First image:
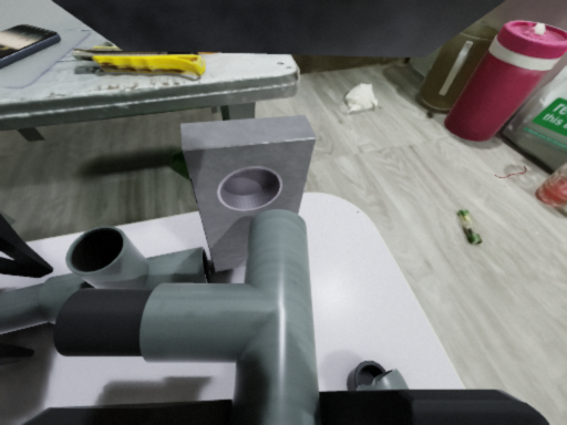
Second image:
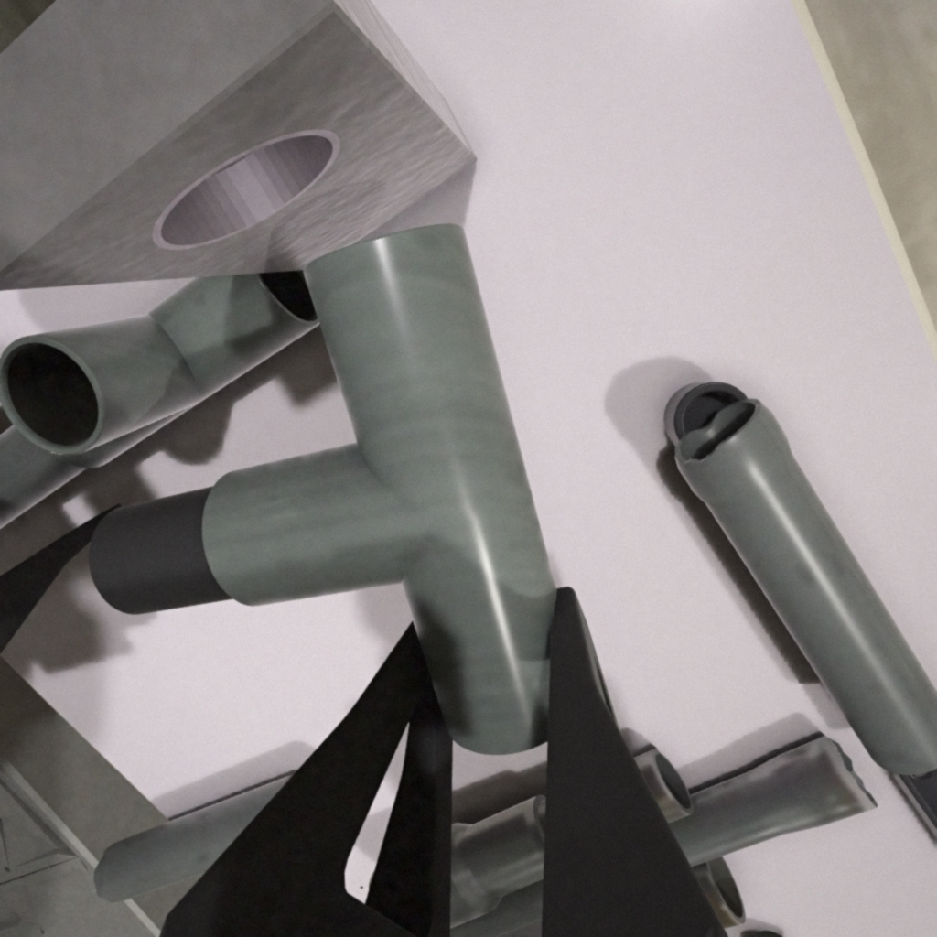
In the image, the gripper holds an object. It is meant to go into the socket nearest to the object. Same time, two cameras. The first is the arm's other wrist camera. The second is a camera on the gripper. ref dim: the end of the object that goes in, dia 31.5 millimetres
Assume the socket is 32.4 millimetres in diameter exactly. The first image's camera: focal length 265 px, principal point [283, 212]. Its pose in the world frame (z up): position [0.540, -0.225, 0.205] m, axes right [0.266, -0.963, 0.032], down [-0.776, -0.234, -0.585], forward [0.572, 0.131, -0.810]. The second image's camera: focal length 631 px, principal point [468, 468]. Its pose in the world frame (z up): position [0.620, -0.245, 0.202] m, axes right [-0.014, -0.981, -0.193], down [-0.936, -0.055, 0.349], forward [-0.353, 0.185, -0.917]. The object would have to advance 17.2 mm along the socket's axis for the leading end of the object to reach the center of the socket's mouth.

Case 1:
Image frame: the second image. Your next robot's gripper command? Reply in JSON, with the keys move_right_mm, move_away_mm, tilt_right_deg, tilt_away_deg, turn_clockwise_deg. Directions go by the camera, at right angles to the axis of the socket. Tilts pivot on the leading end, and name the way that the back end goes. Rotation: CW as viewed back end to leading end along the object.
{"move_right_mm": -15.5, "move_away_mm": -9.9, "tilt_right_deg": 15, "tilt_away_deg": -1, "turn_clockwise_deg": 0}
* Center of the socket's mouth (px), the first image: [250, 190]
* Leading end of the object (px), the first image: [278, 227]
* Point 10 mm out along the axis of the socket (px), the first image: [254, 204]
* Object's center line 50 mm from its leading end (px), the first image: [277, 319]
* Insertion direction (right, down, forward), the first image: [-0.25, -0.79, 0.56]
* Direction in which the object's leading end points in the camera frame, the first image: [0.00, -0.76, 0.65]
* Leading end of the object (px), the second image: [383, 248]
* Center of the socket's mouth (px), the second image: [250, 193]
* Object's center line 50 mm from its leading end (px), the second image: [453, 493]
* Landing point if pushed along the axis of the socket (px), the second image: [334, 163]
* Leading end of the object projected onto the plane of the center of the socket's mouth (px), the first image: [271, 203]
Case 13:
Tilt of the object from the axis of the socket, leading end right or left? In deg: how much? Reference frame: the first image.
Right, 14°
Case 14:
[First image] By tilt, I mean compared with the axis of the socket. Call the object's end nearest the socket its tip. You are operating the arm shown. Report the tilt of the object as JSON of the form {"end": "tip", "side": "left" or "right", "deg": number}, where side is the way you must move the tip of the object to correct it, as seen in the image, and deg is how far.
{"end": "tip", "side": "left", "deg": 14}
